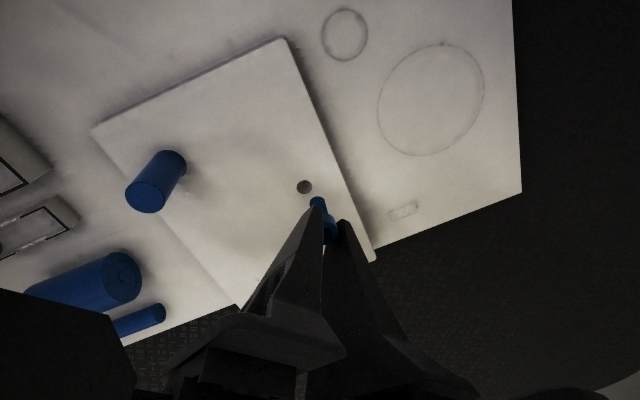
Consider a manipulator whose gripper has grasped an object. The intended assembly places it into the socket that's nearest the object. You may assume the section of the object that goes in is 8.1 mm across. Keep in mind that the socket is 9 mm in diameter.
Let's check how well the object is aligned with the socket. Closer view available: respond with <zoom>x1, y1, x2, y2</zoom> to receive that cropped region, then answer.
<zoom>280, 150, 380, 250</zoom>
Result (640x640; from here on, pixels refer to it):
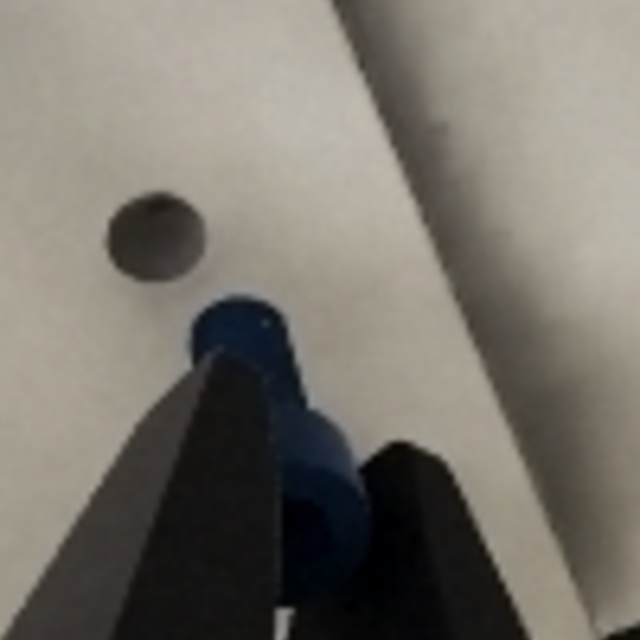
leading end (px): [237, 336]
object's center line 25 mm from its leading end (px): [277, 512]
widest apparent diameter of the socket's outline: 100 px
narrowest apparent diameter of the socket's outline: 87 px
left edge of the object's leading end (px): [188, 345]
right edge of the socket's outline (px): [206, 230]
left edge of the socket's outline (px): [107, 248]
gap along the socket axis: 21 mm
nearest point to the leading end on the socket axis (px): [176, 365]
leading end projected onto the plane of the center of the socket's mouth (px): [212, 212]
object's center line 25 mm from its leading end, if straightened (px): [276, 520]
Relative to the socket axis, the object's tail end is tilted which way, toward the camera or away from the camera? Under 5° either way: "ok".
ok
